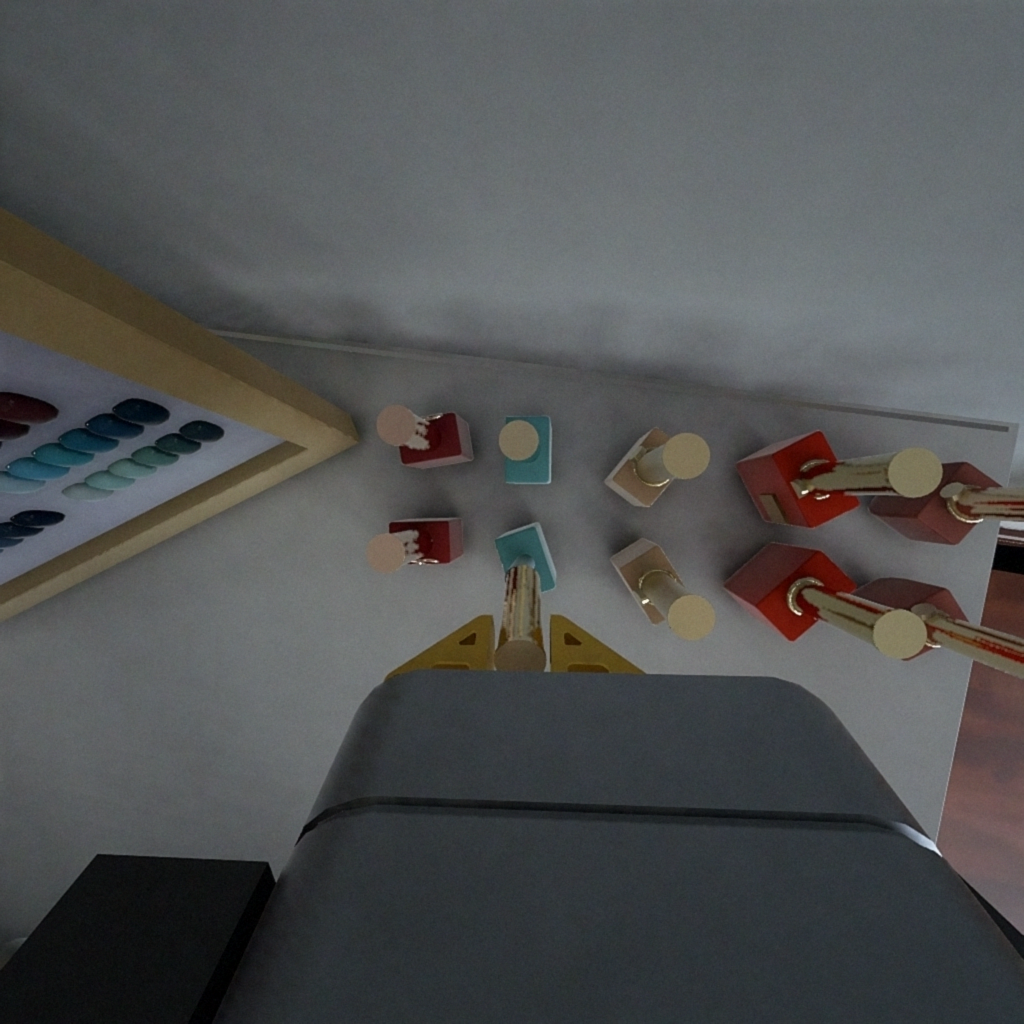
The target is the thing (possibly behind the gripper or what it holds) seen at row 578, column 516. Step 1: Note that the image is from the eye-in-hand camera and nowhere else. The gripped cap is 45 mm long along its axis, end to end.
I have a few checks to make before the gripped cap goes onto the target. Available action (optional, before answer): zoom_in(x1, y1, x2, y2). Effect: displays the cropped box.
zoom_in(450, 530, 550, 630)
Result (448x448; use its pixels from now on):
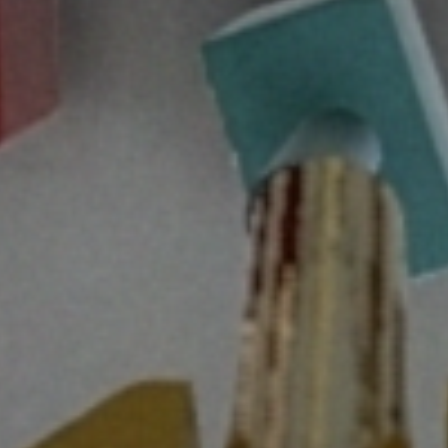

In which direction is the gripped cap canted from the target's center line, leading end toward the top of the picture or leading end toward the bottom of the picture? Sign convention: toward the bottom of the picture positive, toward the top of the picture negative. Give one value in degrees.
-20

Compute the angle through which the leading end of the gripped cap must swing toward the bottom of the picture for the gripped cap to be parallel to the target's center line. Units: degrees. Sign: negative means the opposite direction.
20

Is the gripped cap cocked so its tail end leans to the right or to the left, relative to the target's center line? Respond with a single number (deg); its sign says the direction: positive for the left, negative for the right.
-3

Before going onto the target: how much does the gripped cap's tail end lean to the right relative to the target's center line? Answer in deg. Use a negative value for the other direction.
3
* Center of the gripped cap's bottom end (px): (327,224)
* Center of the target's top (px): (299,217)
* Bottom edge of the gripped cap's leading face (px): (328,290)
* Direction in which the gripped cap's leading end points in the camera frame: [0.04, -0.37, 0.93]
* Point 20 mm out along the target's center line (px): (273,265)

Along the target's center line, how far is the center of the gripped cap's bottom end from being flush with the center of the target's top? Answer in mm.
Can't tell exactly when looking along the axis: about 0 to 7 mm. A side view would help.
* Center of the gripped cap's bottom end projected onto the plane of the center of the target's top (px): (331,215)
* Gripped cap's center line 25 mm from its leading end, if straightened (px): (298,289)
